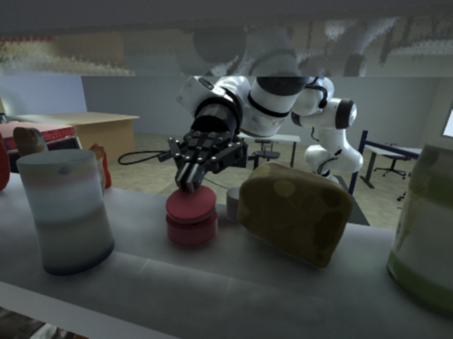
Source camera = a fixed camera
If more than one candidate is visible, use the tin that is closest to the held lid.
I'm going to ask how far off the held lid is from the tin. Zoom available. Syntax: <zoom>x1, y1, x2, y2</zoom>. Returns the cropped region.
<zoom>140, 150, 240, 250</zoom>
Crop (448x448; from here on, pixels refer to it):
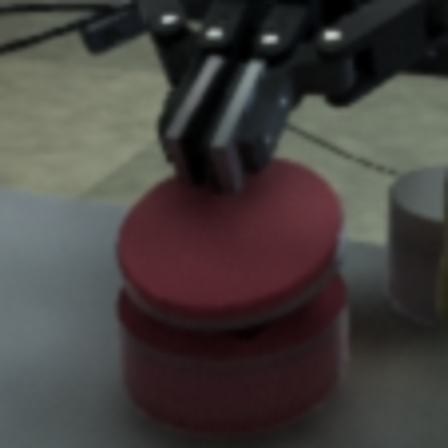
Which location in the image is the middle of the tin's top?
(233, 292)
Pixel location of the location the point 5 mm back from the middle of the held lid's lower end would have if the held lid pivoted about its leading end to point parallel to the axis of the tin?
(234, 229)
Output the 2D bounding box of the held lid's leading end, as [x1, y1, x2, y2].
[120, 173, 345, 331]
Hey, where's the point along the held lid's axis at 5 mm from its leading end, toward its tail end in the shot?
(232, 231)
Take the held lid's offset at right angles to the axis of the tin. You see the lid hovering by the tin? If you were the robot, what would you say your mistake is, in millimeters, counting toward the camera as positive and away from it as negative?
-6.5 mm
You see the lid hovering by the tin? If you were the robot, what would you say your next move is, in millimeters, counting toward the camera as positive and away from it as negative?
+6.5 mm
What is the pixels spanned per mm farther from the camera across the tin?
1.8
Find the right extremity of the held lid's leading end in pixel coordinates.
(345, 228)
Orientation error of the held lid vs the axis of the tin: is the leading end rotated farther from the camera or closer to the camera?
farther
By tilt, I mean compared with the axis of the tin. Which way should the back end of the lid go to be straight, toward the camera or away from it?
Away from the camera, by 14°.
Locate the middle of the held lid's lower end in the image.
(234, 244)
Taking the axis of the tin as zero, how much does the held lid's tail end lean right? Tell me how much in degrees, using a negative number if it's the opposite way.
-7
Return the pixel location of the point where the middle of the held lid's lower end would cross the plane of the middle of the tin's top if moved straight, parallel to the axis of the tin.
(235, 281)
